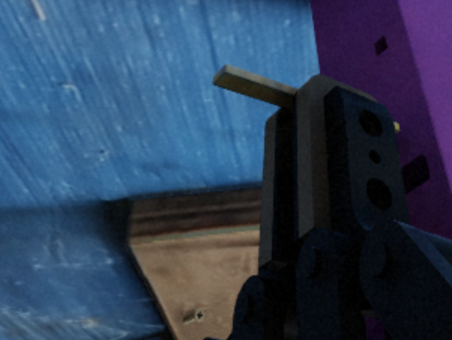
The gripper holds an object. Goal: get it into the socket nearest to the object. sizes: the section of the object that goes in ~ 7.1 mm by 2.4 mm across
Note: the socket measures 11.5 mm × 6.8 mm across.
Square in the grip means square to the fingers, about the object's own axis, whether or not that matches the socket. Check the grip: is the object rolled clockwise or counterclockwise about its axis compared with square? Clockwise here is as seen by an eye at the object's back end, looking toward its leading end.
Clockwise
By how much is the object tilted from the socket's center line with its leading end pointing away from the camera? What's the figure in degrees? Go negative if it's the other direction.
-4
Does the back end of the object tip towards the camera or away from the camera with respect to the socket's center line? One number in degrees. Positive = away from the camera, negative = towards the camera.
+4
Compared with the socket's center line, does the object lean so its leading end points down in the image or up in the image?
Up
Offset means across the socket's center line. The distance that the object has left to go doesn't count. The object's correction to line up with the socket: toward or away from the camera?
Toward
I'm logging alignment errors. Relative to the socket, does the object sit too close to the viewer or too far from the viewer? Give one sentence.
It sits too far from the viewer.
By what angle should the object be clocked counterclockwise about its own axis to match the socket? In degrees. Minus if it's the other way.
+9
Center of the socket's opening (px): (411, 175)
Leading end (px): (394, 133)
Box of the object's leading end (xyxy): [385, 123, 403, 142]
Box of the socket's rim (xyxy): [392, 152, 431, 199]
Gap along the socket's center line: 2 mm
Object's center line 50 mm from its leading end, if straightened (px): (233, 71)
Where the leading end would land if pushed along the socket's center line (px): (398, 134)
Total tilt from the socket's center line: 4°
